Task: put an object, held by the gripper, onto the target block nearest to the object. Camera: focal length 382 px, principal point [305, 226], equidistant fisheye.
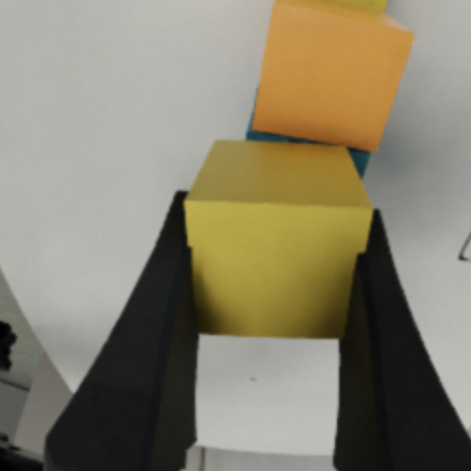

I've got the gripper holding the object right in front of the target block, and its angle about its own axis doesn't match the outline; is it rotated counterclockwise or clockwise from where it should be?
It's rotated 7° counterclockwise from where it should be.
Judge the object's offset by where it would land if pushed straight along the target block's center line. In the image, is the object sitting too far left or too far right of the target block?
Left
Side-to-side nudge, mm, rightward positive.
6 mm
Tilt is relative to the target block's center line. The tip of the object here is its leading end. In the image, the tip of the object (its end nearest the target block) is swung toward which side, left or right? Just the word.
left
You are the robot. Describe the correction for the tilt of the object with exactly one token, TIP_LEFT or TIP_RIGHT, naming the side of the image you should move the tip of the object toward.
TIP_RIGHT
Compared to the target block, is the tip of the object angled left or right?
Left.
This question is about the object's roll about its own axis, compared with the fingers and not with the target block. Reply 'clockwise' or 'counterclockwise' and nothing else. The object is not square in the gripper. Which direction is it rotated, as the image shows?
counterclockwise
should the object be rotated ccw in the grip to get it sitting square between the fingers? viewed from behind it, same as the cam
no
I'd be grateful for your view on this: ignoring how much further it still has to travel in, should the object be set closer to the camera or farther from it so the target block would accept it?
farther
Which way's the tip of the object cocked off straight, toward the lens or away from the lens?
Away
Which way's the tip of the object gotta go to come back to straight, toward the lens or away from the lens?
Toward
